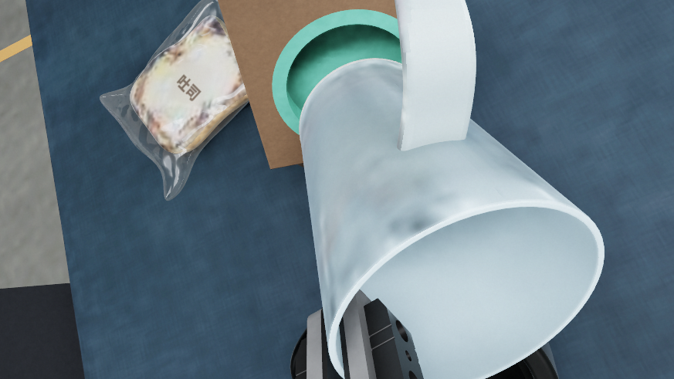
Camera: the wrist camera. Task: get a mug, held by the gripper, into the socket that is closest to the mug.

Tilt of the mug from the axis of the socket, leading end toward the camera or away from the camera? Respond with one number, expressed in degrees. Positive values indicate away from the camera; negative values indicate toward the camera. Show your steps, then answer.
If it were straight, the mug would be seen about 40° from end-on
It's seen about 33° from end-on
Its rear end leans 40 - 33 = 7° toward the camera, so its leading end points away from the camera
Answer: 7
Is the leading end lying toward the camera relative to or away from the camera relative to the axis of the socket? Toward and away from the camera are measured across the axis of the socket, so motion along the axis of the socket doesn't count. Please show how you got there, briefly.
Leading end at [367, 124], socket at [352, 87]
Gap along the axis ≈ 26.5 mm
Pushed straight in, it lands at [356, 92]
Its miss has a component of 6.4 px away from the camera
Scale that way ≈ 1.68 px/mm
Offset = 6.4 / 1.68 = 3.8 mm
Answer: away
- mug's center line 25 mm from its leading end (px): [383, 153]
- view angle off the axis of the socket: 34°
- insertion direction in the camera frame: [-0.20, -0.68, 0.70]
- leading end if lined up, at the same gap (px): [363, 118]
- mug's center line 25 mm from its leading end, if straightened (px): [380, 160]
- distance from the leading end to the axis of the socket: 3.9 mm
